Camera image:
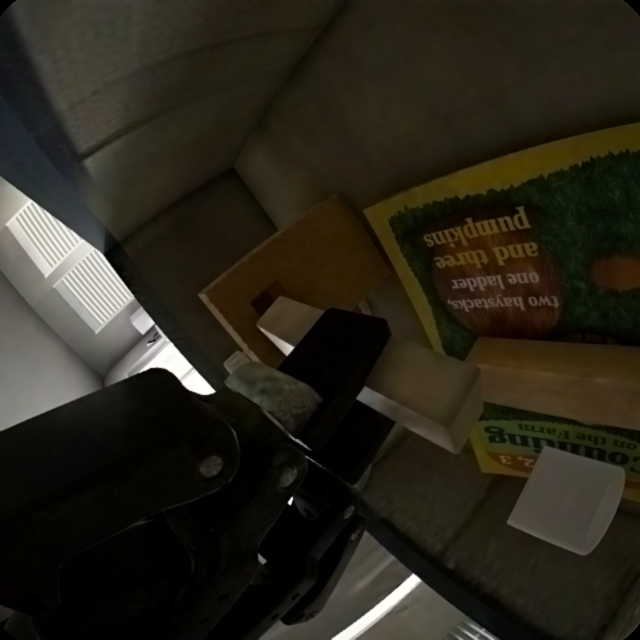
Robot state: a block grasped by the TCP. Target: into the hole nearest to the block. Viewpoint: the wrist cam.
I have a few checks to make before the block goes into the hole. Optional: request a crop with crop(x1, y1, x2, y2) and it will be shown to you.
crop(170, 160, 530, 520)
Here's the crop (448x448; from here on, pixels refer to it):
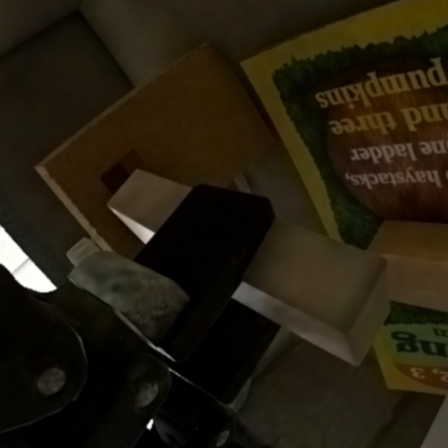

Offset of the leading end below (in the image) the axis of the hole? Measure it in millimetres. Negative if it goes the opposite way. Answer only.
5.7

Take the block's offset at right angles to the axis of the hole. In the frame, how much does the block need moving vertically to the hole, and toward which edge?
5.7 mm, toward the top edge

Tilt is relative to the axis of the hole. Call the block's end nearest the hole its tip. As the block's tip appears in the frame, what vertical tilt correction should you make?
Tip tilted down

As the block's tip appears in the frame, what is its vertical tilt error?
Tip tilted up

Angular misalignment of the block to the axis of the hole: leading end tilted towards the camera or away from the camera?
Towards

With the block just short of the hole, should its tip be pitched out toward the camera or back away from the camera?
Back away from the camera

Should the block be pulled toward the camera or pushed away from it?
pushed

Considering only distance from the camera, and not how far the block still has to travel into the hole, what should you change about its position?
Move it farther from the camera

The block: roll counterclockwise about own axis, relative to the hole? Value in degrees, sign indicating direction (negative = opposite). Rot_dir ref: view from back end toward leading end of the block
7.8

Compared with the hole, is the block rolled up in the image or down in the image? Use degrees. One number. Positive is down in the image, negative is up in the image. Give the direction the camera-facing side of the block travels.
7.8

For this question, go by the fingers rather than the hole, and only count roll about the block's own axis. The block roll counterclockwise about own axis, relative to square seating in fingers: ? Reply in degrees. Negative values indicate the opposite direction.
6.3

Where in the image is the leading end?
[142, 209]

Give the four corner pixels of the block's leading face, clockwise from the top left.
[136, 167], [175, 214], [148, 247], [104, 203]

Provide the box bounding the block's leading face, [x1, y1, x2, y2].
[104, 167, 175, 247]

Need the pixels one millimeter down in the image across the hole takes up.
2.9

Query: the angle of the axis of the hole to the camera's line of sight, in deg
20.3

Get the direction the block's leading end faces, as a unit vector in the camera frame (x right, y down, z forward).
[-0.65, -0.26, 0.71]

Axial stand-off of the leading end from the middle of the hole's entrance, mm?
10.7 mm

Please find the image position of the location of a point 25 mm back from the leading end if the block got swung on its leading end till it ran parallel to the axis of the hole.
[177, 219]
